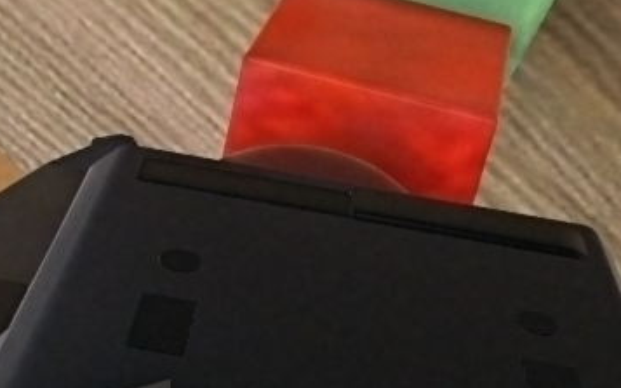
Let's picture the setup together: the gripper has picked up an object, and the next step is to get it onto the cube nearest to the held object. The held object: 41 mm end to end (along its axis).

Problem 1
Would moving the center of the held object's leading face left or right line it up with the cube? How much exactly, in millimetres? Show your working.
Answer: Leading end at x=301, y=239, cube at x=342, y=201
Gap along the axis ≈ 9.3 mm
Pushed straight on, it lands at x=317, y=199
Its miss has a component of 23.8 px left
Scale that way ≈ 8.73 px/mm
Offset = 23.8 / 8.73 = 2.7 mm
=> right, 2.7 mm
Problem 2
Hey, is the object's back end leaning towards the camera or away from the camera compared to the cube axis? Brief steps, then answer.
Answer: If it were straight, the object would be seen about 32° from end-on
It's seen about 46° from end-on
Its back end leans 46 - 32 = 14° away from the camera, so its leading end points towards the camera
=> away
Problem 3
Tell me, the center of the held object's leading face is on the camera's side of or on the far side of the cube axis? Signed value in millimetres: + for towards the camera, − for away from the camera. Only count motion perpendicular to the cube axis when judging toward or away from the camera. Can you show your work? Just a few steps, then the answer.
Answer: Leading end at x=301, y=239, cube at x=342, y=201
Gap along the axis ≈ 9.3 mm
Pushed straight on, it lands at x=317, y=199
Its miss has a component of 6.8 px away from the camera
Scale that way ≈ 7.56 px/mm
Offset = 6.8 / 7.56 = 0.9 mm
=> -0.9
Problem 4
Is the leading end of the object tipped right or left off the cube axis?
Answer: left
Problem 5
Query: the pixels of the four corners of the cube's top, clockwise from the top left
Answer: x=242, y=48, x=506, y=123, x=432, y=341, x=196, y=270
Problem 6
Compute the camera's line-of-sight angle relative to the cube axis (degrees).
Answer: 30°
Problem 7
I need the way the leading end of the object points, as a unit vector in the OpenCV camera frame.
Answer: [0.12, -0.70, 0.70]
